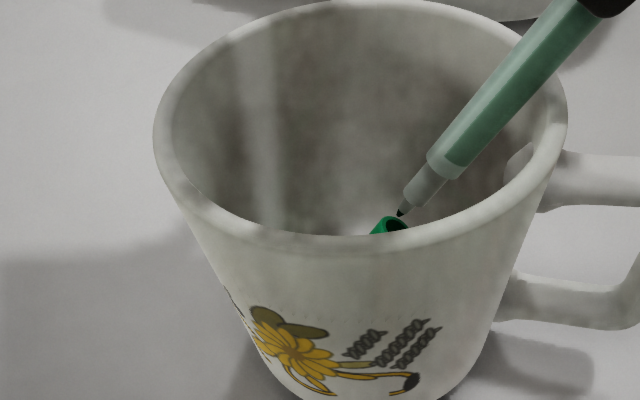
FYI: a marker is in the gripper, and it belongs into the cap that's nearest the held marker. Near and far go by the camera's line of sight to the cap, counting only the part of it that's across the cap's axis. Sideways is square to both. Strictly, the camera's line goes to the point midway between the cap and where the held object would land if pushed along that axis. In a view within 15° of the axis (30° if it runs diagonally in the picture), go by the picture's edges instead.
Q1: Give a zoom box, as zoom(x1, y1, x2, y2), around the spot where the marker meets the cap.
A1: zoom(350, 140, 470, 260)
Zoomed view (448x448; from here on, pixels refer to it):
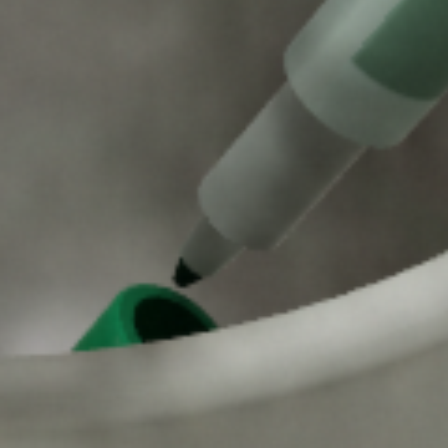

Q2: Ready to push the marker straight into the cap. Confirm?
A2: Not yet. Shift the marker 2 mm right and 2 mm towards the camera. Then slide it straight in.

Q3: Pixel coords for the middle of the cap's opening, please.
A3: (175, 335)

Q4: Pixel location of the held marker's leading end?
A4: (177, 284)

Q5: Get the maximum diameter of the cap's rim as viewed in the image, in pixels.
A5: 100 px

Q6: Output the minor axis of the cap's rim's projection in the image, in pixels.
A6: 58 px

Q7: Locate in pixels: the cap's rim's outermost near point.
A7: (155, 358)

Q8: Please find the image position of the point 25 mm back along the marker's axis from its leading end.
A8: (376, 57)

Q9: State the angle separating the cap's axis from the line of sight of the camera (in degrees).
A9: 54°

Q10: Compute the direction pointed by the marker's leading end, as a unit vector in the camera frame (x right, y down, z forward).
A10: [-0.45, 0.62, 0.64]

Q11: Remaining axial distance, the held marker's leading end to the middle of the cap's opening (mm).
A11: 2 mm

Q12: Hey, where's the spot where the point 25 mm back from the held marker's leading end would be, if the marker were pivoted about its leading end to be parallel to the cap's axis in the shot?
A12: (378, 51)

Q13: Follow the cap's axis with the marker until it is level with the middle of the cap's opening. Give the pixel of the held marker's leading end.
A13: (162, 302)
